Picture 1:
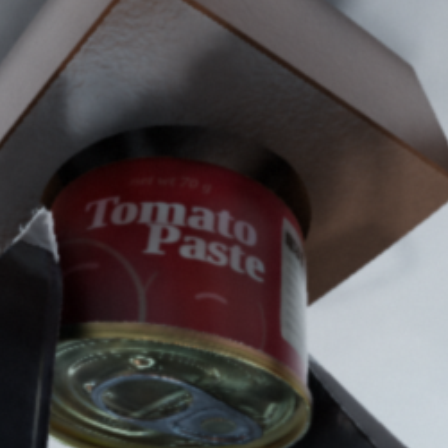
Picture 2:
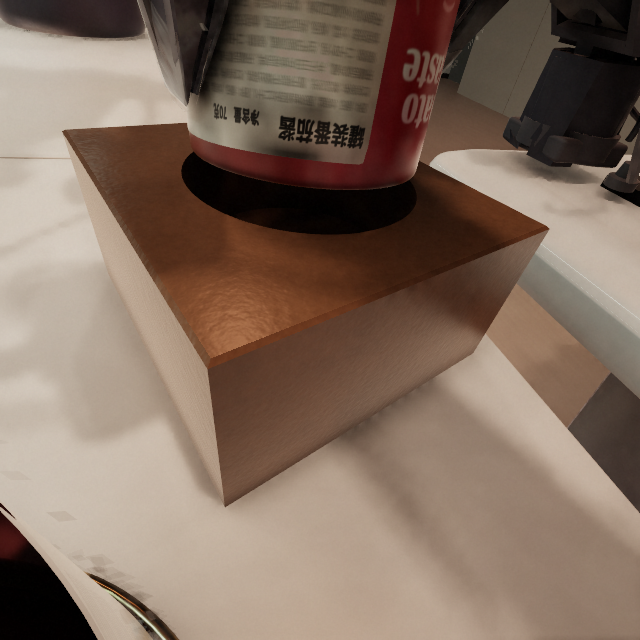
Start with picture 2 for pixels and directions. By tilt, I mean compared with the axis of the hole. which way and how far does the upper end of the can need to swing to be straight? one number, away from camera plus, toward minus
-7°
